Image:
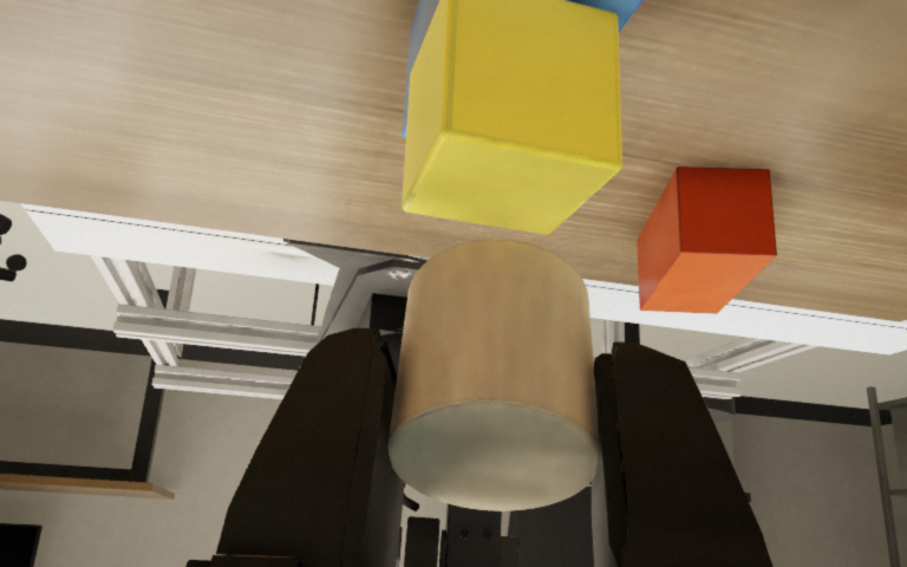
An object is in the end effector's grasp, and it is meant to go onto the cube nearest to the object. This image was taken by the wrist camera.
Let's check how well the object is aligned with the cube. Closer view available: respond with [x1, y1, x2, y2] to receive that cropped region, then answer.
[310, 67, 810, 567]
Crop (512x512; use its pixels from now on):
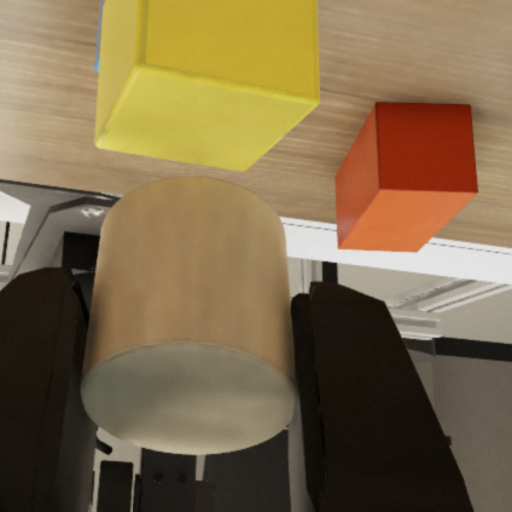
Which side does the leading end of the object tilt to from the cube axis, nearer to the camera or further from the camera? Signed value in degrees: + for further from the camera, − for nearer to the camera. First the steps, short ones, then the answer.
If it were straight, the object would be seen about 72° from end-on
It's seen about 48° from end-on
Its tail end leans 72 - 48 = 24° nearer to the camera, so its leading end points further from the camera
So: 24
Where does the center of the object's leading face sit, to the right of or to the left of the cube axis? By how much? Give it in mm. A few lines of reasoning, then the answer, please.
Leading end at [192, 241], cube at [198, 128]
Gap along the axis ≈ 17.2 mm
Pushed straight on, it lands at [195, 145]
Its miss has a component of 2.7 px to the left
Scale that way ≈ 6.01 px/mm
Offset = 2.7 / 6.01 = 0.4 mm
So: Left, 0.4 mm
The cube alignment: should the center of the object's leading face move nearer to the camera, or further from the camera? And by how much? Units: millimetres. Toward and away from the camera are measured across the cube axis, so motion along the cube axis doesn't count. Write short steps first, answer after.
Leading end at [192, 241], cube at [198, 128]
Gap along the axis ≈ 17.2 mm
Pushed straight on, it lands at [195, 145]
Its miss has a component of 17.3 px further from the camera
Scale that way ≈ 2.61 px/mm
Offset = 17.3 / 2.61 = 6.6 mm
So: Nearer, 6.6 mm
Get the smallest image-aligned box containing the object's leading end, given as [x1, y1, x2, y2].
[101, 174, 285, 296]
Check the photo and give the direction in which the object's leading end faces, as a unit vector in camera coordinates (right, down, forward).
[0.07, -0.73, 0.68]
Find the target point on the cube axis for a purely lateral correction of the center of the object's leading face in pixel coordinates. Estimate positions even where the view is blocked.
[195, 228]
